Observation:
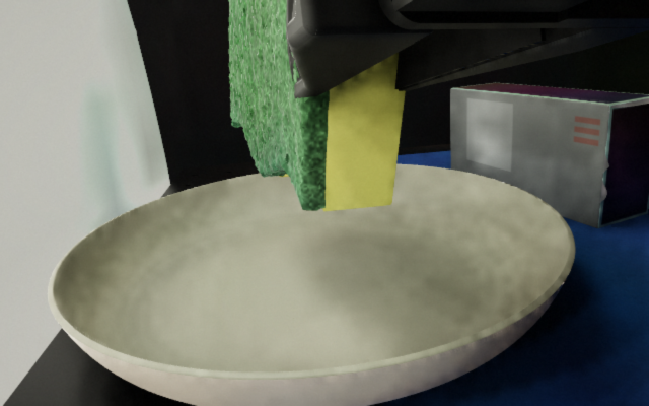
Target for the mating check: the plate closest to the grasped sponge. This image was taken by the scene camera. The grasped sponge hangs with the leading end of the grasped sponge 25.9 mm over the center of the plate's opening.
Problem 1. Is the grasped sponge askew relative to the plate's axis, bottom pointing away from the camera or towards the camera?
Away
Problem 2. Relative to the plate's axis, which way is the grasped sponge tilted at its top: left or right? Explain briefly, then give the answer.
Bottom at (295, 172)
20 mm back along its center line: (296, 120)
If it were straight, that would be at (290, 120)
The difference has a component of 5.8 px right
At about 2.71 px/mm, that's 5.8 / 2.71 = 2.1 mm
Its top leans asin(2.1 / 20) = 6° that way, so its bottom points left
Answer: Right
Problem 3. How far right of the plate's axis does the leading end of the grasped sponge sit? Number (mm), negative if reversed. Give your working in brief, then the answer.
Bottom at (295, 172), plate at (310, 225)
Gap along the axis ≈ 25.9 mm
Pushed straight in, it lands at (302, 235)
Its miss has a component of 9.0 px left
Scale that way ≈ 2.46 px/mm
Offset = 9.0 / 2.46 = 3.7 mm
Answer: -3.7
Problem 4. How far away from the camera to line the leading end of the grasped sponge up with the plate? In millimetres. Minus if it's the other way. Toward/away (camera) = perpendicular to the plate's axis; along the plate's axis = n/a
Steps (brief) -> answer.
Bottom at (295, 172), plate at (310, 225)
Gap along the axis ≈ 25.9 mm
Pushed straight in, it lands at (302, 235)
Its miss has a component of 8.3 px towards the camera
Scale that way ≈ 0.89 px/mm
Offset = 8.3 / 0.89 = 9.3 mm
Answer: 9.3
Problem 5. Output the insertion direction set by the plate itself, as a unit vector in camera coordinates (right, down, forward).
[0.08, 0.95, 0.32]
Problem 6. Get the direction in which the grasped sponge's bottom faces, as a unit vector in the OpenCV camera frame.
[-0.04, 0.92, 0.38]
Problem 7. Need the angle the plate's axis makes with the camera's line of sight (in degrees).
69
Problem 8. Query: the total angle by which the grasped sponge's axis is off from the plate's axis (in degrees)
8
